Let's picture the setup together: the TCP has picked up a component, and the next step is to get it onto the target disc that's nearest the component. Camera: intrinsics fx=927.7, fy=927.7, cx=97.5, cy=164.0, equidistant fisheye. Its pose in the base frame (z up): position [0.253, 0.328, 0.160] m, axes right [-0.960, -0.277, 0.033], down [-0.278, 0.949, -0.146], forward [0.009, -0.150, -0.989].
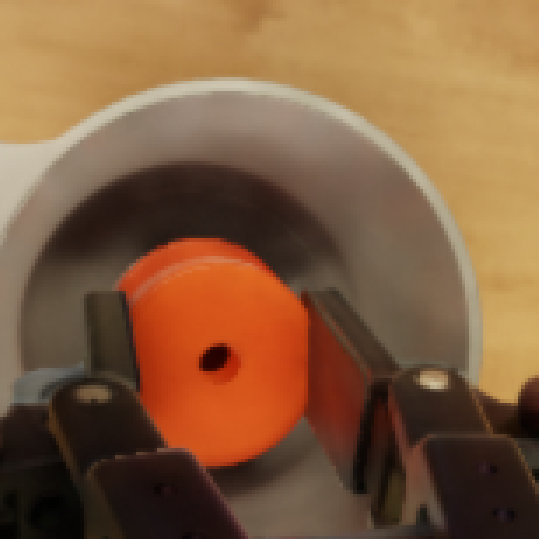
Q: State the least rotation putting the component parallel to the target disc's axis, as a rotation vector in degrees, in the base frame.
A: [8, 4, 0]
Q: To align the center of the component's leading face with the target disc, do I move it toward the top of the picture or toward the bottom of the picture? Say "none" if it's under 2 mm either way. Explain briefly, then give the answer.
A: Leading end at [208, 355], target disc at [201, 332]
Gap along the axis ≈ 9.2 mm
Pushed straight on, it lands at [201, 352]
Its miss has a component of 20.7 px toward the bottom of the picture
Scale that way ≈ 5.06 px/mm
Offset = 20.7 / 5.06 = 4.1 mm
Final answer: Up
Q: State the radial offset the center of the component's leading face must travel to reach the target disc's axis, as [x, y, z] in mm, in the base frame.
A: [1.1, -3.9, 0.0]
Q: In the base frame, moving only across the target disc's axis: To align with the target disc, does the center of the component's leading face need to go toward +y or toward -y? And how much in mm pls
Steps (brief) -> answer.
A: Move to the right ≈ 0.0 mm, along [-0.96, -0.28, 0.00]
Move toward the bottom of the picture ≈ -4.1 mm, along [-0.28, 0.96, 0.00]
y: 0.0 × -0.28 + -4.1 × 0.96 = -3.9 mm
Final answer: 3.9 mm -y
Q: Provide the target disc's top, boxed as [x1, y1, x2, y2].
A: [106, 236, 294, 426]
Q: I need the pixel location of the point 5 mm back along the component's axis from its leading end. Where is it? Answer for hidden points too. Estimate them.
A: [213, 361]
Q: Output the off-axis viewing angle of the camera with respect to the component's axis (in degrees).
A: 16
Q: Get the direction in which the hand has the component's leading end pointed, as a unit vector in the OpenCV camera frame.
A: [-0.05, -0.01, 1.00]
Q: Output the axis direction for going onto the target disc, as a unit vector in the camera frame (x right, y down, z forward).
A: [-0.03, 0.15, 0.99]
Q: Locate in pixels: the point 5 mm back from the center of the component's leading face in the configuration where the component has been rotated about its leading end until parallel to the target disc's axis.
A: [212, 357]
